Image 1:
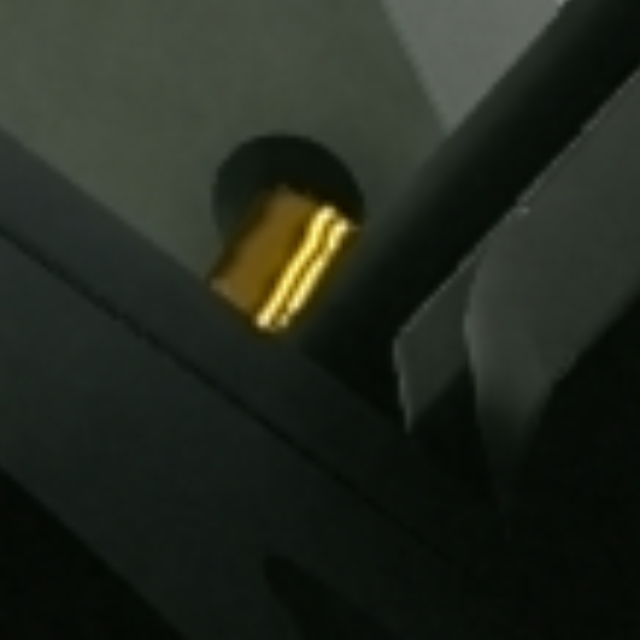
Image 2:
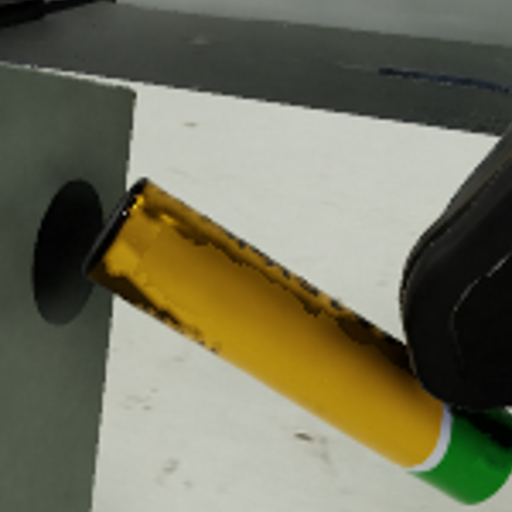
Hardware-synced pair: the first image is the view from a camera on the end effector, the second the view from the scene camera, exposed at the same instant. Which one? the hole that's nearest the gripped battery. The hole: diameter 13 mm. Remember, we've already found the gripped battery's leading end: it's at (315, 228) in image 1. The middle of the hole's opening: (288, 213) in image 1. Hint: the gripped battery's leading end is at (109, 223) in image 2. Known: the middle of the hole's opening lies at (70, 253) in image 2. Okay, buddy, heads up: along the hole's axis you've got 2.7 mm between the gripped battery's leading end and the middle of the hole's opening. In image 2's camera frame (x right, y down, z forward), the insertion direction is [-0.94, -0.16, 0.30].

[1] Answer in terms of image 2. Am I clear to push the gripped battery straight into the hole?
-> Not yet. Swing the gripped battery's rear end 22 degrees up in the image and 30 degrees closer to the camera, pivoting on its leading end. Move the gripped battery 3.1 mm down in the image. Then guide it straight in.
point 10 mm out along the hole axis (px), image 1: (239, 259)
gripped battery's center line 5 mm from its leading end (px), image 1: (284, 280)
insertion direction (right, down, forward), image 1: [0.37, -0.29, 0.88]
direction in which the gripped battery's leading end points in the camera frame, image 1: [0.47, -0.75, 0.46]
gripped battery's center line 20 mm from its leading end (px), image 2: (295, 340)
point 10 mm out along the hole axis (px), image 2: (177, 271)
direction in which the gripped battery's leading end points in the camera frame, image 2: [-0.83, -0.53, -0.19]
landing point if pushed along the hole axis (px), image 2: (81, 219)
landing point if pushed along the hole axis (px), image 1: (327, 216)
